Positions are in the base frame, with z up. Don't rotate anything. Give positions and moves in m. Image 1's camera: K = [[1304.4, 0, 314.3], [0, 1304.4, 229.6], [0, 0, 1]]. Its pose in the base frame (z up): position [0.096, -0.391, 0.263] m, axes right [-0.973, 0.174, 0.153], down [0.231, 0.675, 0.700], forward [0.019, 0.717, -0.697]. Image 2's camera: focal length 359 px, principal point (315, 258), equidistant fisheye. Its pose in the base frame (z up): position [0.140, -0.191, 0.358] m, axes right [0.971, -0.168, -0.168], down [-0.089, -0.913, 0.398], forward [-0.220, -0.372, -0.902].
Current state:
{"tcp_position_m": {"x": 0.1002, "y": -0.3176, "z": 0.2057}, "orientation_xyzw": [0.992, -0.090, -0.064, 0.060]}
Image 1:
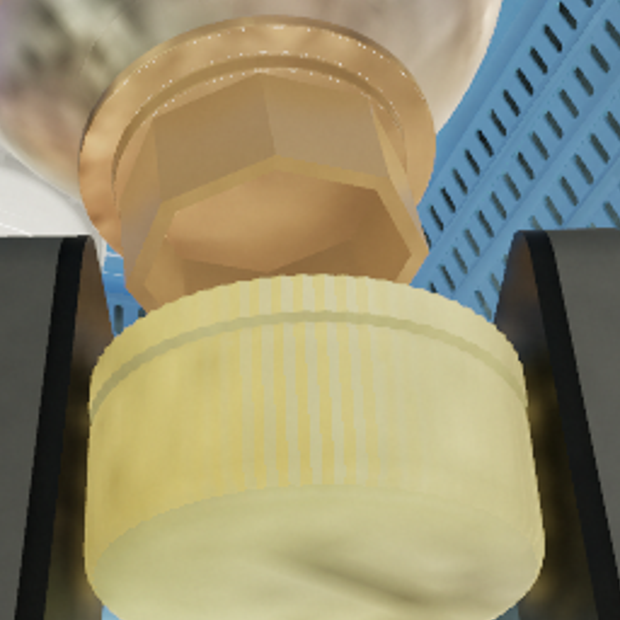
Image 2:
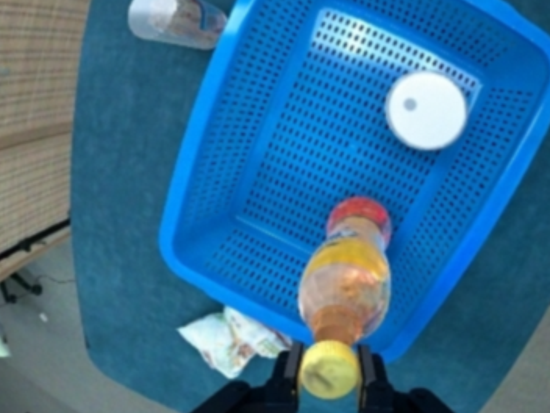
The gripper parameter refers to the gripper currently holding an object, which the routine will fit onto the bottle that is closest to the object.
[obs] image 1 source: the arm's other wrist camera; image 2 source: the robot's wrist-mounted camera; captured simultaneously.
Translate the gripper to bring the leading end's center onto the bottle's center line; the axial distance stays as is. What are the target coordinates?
{"x": 0.1007, "y": -0.3131, "z": 0.2057}
